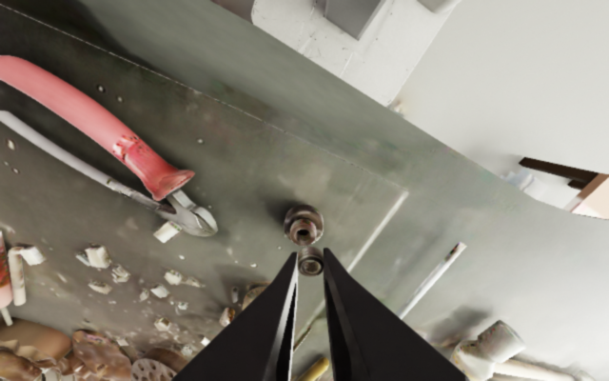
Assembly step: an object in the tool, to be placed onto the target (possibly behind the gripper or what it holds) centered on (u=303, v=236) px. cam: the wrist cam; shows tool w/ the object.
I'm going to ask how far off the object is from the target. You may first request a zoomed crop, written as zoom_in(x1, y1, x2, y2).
zoom_in(250, 190, 350, 290)
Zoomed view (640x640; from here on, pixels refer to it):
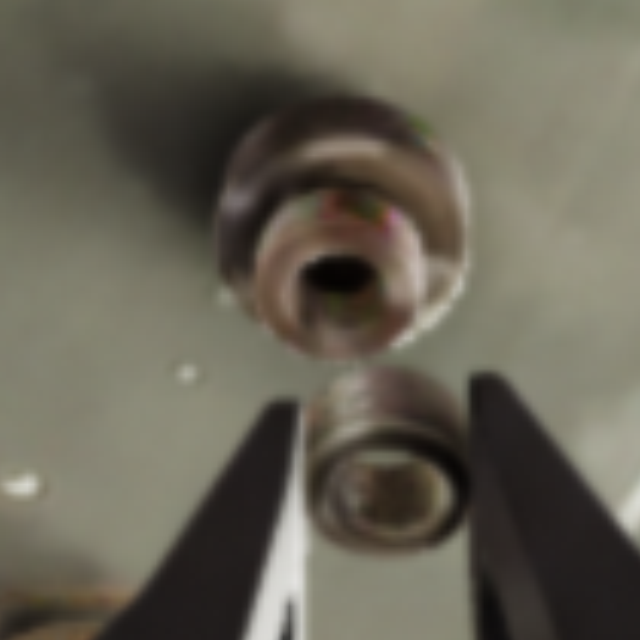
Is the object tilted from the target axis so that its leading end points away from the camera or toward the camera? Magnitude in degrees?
1.4 deg toward
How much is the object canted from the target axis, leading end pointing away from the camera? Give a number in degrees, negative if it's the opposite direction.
-1.4
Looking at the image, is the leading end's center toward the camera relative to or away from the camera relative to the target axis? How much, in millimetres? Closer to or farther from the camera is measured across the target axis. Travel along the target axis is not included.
1 mm toward
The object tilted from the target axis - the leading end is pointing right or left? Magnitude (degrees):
0.6 deg left
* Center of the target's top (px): (338, 297)
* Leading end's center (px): (385, 426)
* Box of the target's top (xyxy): [253, 225, 424, 366]
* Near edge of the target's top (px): (339, 224)
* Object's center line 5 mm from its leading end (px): (385, 465)
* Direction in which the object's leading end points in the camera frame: [0.02, -0.41, 0.91]
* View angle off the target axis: 36.4 deg
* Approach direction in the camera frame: [0.03, -0.39, 0.92]
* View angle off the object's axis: 43.3 deg
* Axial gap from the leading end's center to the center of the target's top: 21 mm
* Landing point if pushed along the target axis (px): (384, 294)
